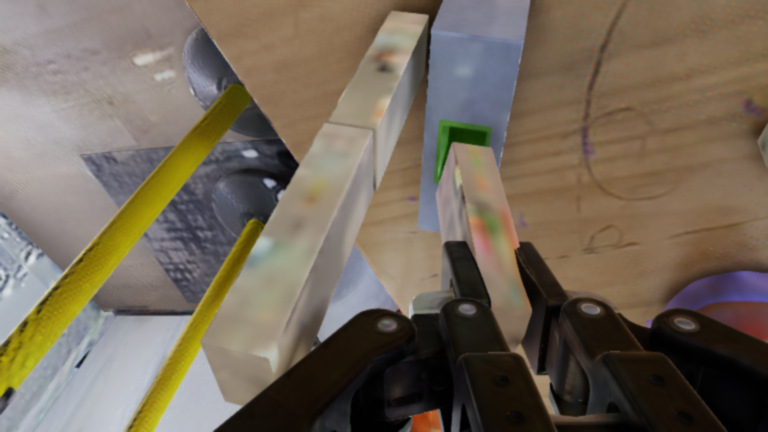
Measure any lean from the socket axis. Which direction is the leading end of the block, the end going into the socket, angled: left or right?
left

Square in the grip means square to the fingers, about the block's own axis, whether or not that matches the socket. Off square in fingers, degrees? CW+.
+9°

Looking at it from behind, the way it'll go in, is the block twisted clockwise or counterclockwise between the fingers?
clockwise

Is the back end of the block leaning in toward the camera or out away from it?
toward

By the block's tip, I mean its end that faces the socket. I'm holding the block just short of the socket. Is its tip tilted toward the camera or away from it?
Away from the camera.

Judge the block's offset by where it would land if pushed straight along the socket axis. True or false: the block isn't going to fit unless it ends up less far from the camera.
True

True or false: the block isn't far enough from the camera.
False

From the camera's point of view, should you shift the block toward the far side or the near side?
The near side

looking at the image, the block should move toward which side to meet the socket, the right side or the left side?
the left side

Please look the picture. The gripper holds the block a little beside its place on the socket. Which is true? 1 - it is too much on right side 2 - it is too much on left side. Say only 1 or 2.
1

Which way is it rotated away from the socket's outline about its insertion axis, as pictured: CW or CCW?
CW
